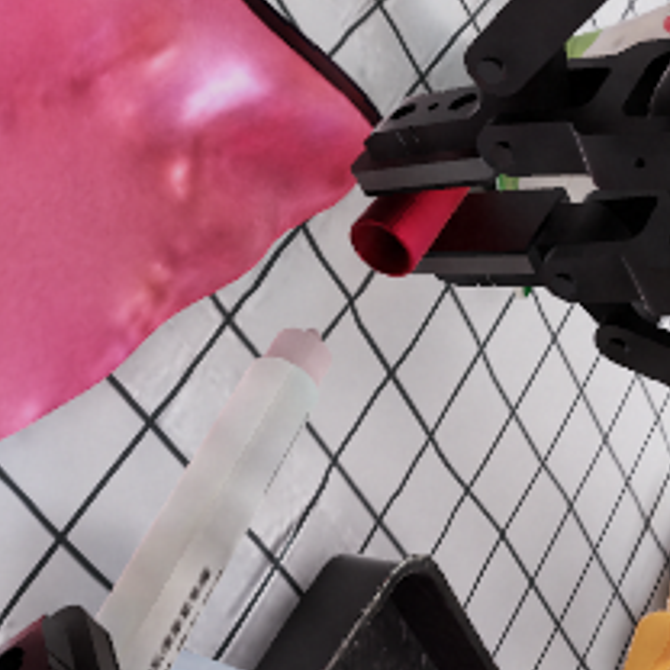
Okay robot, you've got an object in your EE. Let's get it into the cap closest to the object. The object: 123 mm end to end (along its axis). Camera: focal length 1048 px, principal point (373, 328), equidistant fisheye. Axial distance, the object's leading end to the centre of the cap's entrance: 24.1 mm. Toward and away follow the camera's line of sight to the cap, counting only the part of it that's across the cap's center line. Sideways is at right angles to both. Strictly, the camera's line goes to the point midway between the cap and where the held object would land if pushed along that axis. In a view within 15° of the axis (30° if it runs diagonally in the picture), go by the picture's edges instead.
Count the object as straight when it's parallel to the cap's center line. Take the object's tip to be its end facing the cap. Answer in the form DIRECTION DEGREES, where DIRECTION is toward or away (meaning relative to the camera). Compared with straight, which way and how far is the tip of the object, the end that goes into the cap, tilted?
away 9

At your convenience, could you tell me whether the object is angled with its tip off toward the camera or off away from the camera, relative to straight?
Away

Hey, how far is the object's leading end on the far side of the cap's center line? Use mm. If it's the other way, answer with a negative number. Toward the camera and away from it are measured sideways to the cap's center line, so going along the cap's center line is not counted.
2.9

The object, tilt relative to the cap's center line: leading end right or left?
Left
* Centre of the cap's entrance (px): (380, 249)
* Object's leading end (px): (315, 330)
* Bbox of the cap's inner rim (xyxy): [353, 224, 408, 274]
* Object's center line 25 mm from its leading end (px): (263, 419)
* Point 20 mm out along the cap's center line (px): (331, 312)
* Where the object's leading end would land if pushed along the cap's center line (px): (375, 255)
